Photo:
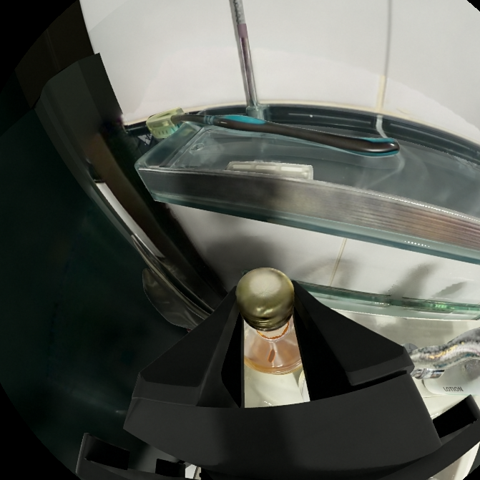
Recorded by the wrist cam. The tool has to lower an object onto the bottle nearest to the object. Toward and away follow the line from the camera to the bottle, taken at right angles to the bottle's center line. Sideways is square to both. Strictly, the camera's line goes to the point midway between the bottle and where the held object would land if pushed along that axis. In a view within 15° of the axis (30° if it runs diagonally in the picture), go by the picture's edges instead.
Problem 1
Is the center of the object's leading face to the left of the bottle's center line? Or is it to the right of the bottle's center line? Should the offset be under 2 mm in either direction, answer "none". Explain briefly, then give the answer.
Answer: Lower end at (266, 306), bottle at (269, 317)
Gap along the axis ≈ 32.4 mm
Pushed straight on, it lands at (272, 320)
Its miss has a component of 1.5 px to the right
Scale that way ≈ 1.47 px/mm
Offset = 1.5 / 1.47 = 1.0 mm
Answer: none
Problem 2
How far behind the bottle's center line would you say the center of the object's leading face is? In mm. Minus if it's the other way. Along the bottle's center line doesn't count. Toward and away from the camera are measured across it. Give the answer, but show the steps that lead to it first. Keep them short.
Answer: Lower end at (266, 306), bottle at (269, 317)
Gap along the axis ≈ 32.4 mm
Pushed straight on, it lands at (272, 320)
Its miss has a component of 3.7 px toward the viewer
Scale that way ≈ 1.39 px/mm
Offset = 3.7 / 1.39 = 2.7 mm
Answer: -2.7
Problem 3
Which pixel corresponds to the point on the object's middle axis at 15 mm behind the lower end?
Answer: (265, 295)
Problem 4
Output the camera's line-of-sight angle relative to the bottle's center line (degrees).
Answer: 16°
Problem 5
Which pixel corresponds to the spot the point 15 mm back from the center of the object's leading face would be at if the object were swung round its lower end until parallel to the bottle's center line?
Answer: (263, 296)
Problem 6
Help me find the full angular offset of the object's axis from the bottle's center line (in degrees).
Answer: 6°
